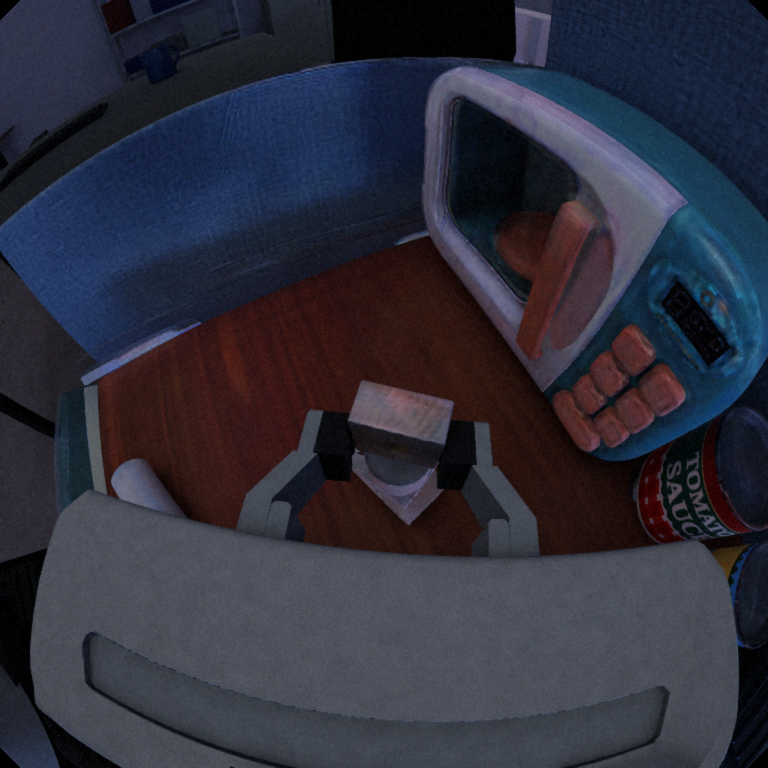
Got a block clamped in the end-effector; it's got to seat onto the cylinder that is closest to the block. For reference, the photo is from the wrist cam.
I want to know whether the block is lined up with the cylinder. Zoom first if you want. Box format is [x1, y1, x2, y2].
[360, 400, 510, 550]
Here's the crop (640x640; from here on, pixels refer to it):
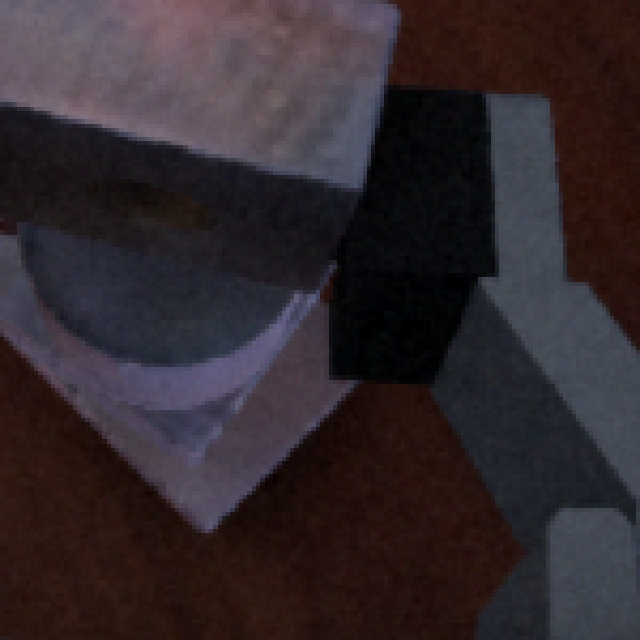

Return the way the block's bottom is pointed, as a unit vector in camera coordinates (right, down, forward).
[0.02, 0.46, 0.89]

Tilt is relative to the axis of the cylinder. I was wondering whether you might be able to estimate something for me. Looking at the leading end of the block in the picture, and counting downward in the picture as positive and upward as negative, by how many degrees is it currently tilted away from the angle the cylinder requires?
+2.4°

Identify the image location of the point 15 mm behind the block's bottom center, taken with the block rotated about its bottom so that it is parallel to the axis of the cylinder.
(170,125)

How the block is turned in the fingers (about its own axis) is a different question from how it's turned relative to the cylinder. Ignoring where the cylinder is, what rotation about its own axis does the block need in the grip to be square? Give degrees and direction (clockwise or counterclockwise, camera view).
10.1° counterclockwise

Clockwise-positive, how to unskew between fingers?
-10.1°

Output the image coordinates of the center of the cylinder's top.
(167,221)

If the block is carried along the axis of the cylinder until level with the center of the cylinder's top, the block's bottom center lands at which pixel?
(168,225)

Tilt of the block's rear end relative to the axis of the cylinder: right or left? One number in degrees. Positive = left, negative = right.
-0.7

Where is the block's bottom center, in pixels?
(169,178)
